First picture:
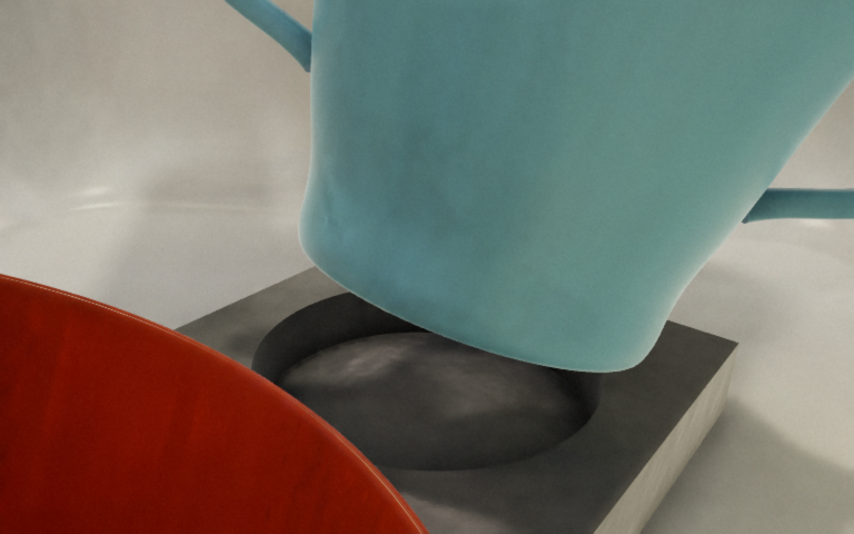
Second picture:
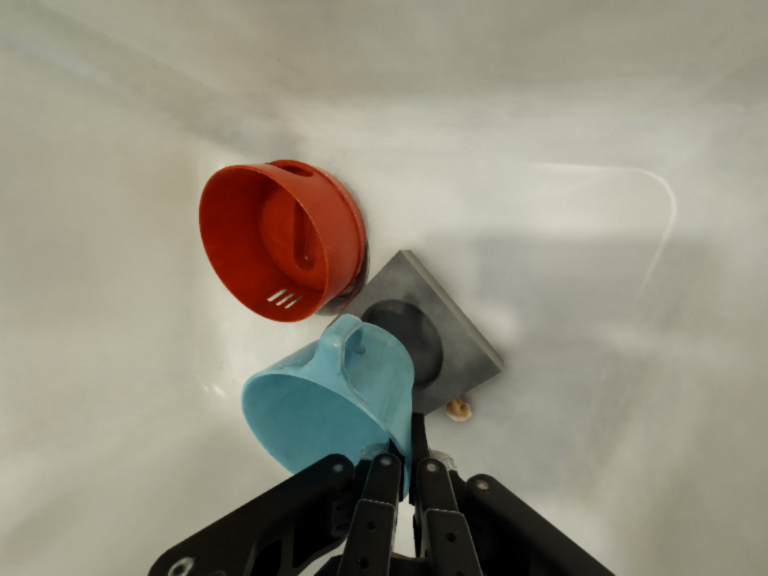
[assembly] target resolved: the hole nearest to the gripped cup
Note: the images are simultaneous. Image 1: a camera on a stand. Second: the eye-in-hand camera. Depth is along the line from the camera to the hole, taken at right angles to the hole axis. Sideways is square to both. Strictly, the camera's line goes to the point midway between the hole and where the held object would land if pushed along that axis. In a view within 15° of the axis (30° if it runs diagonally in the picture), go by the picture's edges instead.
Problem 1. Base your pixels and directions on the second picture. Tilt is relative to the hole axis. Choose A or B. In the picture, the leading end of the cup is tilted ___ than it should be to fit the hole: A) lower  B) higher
B
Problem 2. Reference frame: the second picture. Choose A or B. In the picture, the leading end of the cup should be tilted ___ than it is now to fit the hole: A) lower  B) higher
A
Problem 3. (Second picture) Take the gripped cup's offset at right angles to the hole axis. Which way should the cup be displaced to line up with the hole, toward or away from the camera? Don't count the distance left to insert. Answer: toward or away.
toward
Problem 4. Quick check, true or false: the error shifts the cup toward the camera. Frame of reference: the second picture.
False
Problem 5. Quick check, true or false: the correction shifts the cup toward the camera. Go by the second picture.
True
